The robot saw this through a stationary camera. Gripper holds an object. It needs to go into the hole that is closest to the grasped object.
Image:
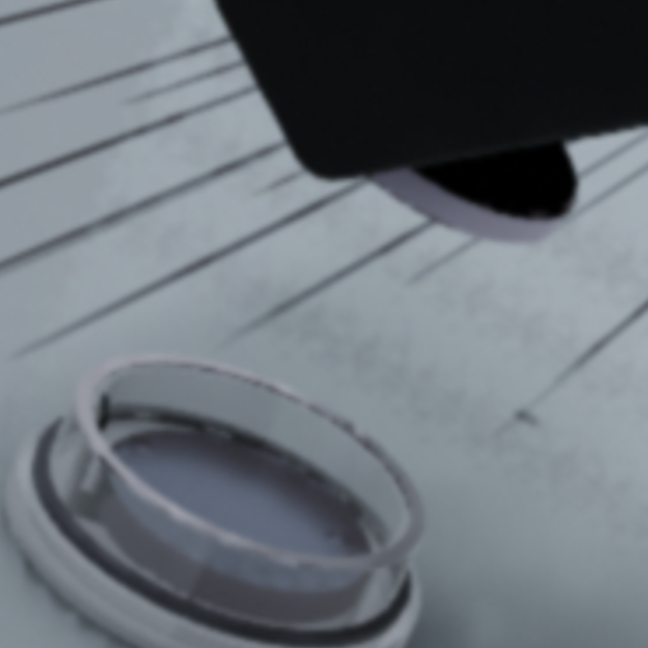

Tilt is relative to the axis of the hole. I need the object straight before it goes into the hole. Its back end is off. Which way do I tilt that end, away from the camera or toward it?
Away from the camera.

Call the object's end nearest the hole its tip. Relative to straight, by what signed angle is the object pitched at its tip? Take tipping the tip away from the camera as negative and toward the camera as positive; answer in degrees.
-6°

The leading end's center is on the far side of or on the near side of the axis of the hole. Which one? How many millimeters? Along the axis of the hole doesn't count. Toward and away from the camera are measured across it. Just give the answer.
0.5 mm to the near side

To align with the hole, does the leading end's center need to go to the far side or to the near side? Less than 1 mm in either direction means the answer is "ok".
ok

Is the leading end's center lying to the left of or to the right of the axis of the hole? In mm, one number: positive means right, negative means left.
1.9

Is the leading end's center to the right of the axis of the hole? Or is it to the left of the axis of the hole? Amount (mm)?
1.9 mm right

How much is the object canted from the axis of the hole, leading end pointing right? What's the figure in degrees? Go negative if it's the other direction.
-9

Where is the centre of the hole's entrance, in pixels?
(252, 455)

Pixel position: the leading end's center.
(421, 147)

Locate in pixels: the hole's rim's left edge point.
(100, 388)

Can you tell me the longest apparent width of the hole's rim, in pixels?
329

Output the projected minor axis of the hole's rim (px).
144

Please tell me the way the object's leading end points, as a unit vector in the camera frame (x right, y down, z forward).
[-0.50, 0.70, 0.51]

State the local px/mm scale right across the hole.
14.8

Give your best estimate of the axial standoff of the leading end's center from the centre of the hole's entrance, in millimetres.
24.9

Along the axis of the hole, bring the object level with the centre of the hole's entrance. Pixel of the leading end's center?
(276, 470)

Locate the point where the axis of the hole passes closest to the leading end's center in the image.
(395, 132)
